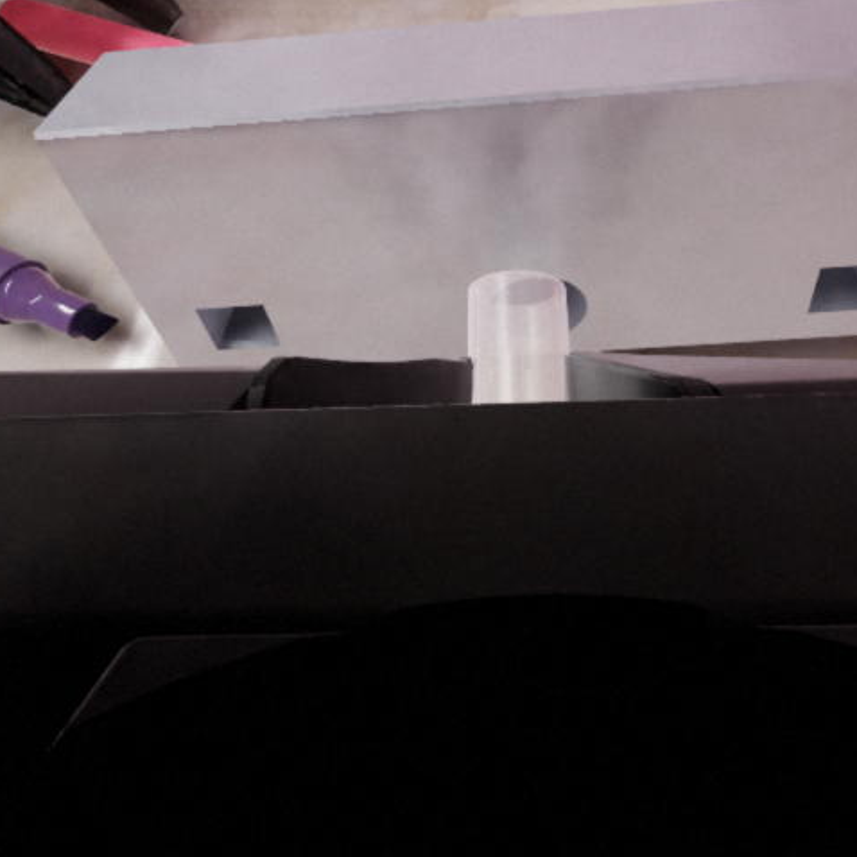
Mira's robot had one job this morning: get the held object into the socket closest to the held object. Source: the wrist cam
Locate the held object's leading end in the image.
[516, 290]

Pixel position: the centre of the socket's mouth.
[538, 309]

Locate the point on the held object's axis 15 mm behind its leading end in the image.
[519, 392]

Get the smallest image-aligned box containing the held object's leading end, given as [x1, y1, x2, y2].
[468, 269, 565, 308]

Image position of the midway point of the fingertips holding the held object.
[520, 411]

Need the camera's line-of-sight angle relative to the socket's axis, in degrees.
53°

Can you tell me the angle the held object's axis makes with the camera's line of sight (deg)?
68°

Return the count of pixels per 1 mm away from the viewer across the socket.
3.6

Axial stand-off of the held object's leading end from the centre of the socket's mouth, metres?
0.0051 m

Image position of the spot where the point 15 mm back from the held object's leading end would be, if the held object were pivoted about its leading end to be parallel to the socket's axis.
[520, 379]

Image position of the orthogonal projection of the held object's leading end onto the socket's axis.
[540, 334]

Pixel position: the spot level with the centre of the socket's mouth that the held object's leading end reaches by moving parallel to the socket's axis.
[515, 264]

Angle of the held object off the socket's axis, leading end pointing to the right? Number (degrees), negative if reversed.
1

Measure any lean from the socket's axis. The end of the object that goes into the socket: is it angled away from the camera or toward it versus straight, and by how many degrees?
Toward the camera, 16°

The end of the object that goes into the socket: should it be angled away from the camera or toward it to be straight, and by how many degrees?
Away from the camera, 16°

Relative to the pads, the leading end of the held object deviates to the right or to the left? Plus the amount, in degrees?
0°

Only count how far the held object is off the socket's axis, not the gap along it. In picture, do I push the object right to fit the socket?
Yes

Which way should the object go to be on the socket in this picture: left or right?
right

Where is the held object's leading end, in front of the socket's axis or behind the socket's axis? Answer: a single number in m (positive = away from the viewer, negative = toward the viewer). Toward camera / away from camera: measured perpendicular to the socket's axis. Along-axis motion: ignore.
-0.0118

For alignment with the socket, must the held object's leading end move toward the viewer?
no
